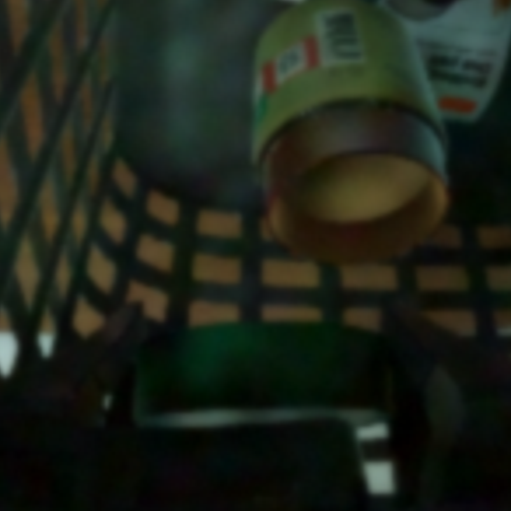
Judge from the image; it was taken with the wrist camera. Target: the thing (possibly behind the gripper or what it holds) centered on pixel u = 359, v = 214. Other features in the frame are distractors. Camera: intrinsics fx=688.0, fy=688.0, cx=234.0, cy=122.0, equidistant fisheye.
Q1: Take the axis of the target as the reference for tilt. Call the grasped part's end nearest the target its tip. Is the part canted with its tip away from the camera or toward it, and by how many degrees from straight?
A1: Tip toward the camera, 14.8°
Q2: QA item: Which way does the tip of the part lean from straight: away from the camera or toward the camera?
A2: The tip leans 14.8° toward the camera.
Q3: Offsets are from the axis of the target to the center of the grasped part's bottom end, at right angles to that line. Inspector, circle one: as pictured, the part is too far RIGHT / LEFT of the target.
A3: Left
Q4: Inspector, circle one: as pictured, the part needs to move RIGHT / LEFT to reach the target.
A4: Right
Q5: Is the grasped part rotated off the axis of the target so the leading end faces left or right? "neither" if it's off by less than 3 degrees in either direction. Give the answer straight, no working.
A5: neither
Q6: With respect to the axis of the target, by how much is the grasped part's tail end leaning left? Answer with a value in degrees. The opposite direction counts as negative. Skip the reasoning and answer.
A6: 0.9
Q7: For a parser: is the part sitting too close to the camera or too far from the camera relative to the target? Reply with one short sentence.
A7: It is too close to the camera.
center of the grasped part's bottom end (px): [262, 352]
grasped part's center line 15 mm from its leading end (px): [263, 407]
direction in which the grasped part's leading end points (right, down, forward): [-0.01, -0.85, 0.53]
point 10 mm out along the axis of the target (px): [362, 240]
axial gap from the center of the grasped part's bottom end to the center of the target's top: 49.4 mm
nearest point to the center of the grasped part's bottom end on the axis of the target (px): [376, 354]
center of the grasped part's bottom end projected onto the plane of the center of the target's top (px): [260, 209]
